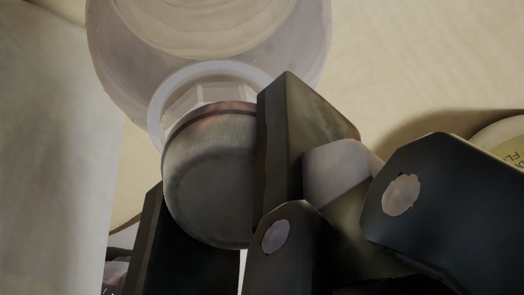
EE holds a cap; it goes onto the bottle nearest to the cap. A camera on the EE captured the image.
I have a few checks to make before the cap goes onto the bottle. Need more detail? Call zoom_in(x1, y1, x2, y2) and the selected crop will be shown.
zoom_in(140, 40, 360, 260)
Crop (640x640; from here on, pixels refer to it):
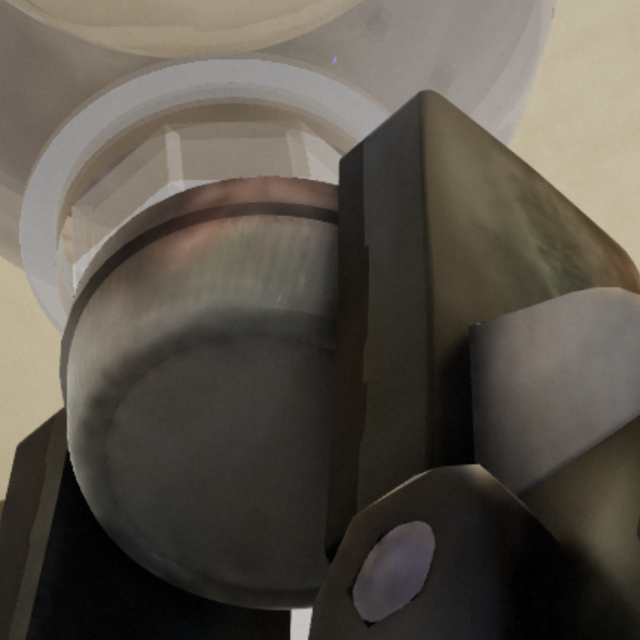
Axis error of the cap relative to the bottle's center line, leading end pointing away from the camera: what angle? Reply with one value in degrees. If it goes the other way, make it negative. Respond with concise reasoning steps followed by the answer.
If it were straight, the cap would be seen about 41° from end-on
It's seen about 38° from end-on
Its tail end leans 41 - 38 = 3° nearer to the camera, so its leading end points further from the camera
Answer: 3
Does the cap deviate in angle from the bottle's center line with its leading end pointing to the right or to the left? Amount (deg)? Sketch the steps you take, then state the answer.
Leading end at (280, 362)
10 mm back along its center line: (270, 457)
If it were straight, that would be at (294, 462)
The difference has a component of 22.5 px to the left
At about 15.55 px/mm, that's 22.5 / 15.55 = 1.4 mm
Its tail end leans asin(1.4 / 10) = 8° that way, so its leading end points to the right
Answer: Right, 8°
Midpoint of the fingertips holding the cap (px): (313, 339)
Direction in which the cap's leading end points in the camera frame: [0.03, -0.58, 0.81]
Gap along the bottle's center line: 5.5 mm
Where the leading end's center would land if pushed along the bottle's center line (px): (274, 313)
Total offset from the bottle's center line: 2.6 mm
